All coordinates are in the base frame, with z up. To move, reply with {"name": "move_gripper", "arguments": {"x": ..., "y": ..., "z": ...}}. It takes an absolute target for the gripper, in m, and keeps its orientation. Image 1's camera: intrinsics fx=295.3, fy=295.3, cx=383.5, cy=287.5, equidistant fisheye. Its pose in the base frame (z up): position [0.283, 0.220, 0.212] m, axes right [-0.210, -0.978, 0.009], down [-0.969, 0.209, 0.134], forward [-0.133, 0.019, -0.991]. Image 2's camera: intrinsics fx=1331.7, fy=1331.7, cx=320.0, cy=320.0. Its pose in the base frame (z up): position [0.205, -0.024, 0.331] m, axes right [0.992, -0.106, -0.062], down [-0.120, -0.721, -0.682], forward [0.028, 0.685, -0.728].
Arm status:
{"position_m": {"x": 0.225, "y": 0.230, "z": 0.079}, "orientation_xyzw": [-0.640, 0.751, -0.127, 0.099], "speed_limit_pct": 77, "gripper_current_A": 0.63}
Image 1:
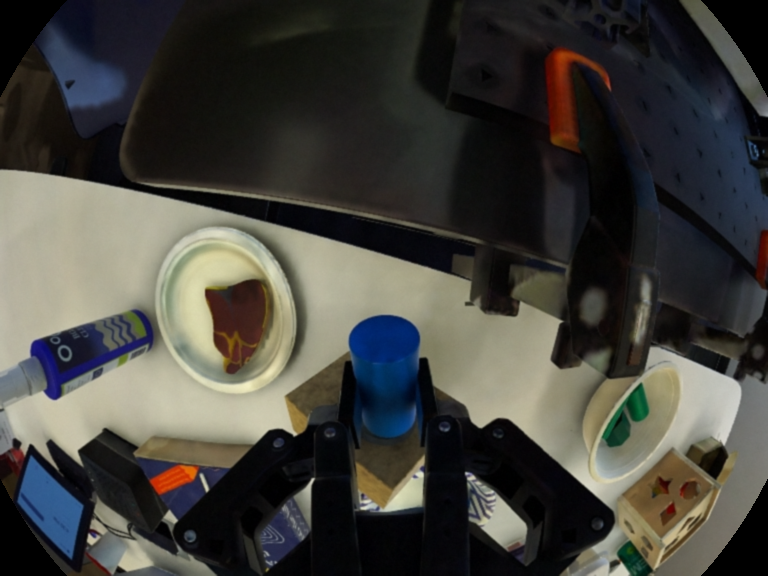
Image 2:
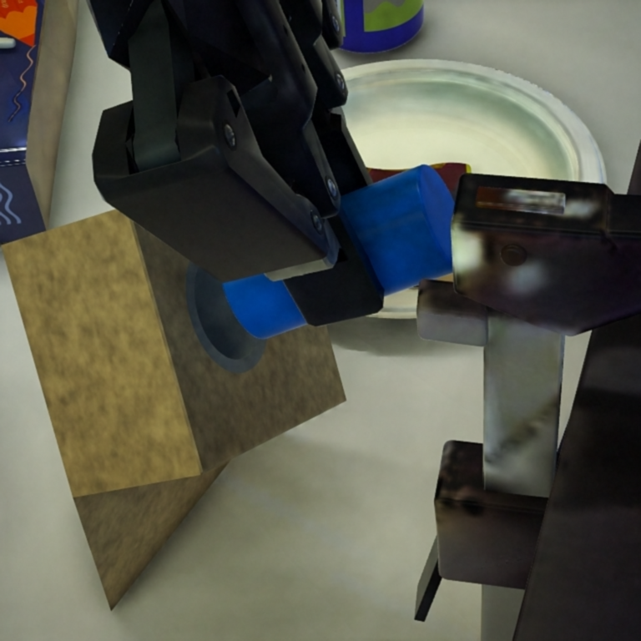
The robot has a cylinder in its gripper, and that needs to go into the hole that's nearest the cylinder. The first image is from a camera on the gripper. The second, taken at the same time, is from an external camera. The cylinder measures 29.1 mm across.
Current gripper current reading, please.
0.63 A
